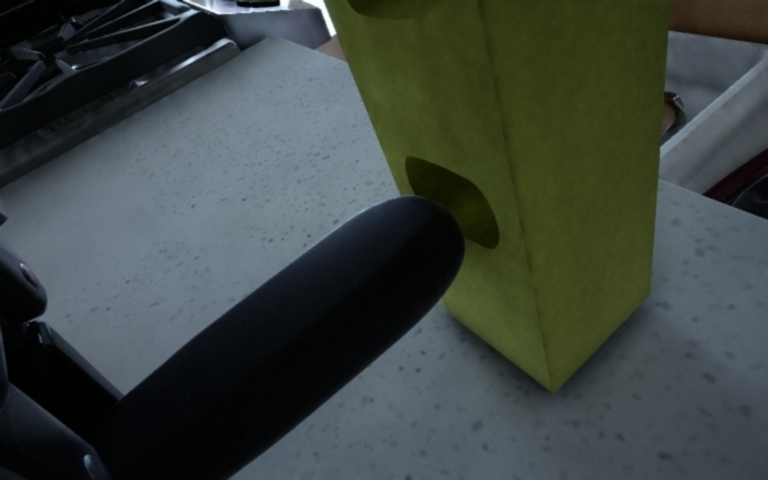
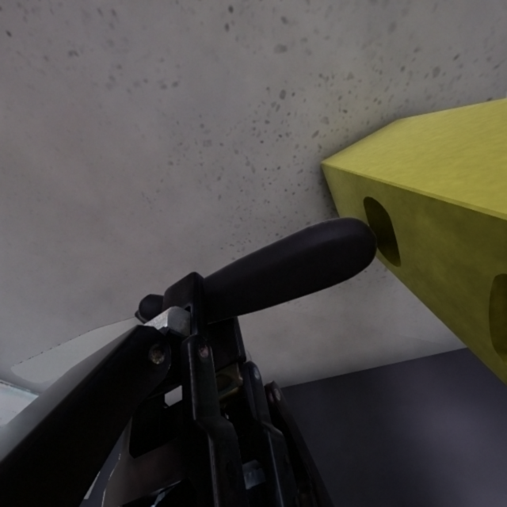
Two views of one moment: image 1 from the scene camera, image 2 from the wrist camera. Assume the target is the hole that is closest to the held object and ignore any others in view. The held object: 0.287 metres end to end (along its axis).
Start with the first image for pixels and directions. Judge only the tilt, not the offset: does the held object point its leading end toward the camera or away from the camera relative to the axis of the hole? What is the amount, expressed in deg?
Toward, 1°
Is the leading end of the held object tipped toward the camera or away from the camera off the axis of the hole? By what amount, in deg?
Toward, 1°
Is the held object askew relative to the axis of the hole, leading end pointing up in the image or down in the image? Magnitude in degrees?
0°
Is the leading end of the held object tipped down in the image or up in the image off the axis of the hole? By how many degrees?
0°
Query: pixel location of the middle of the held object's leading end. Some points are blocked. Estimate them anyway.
(448,215)
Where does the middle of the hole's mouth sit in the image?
(448,201)
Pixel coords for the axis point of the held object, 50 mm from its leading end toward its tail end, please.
(277,352)
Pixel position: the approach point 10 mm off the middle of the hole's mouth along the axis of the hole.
(417,226)
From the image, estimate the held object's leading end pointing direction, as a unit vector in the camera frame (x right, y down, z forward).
[0.76, -0.60, 0.24]
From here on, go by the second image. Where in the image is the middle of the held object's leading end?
(374,234)
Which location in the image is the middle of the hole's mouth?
(381,232)
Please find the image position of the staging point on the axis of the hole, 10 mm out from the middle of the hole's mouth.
(356,242)
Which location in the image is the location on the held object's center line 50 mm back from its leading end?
(268,276)
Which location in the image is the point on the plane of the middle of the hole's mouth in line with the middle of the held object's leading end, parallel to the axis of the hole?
(378,232)
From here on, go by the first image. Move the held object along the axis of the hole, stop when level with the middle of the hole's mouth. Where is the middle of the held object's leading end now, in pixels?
(454,210)
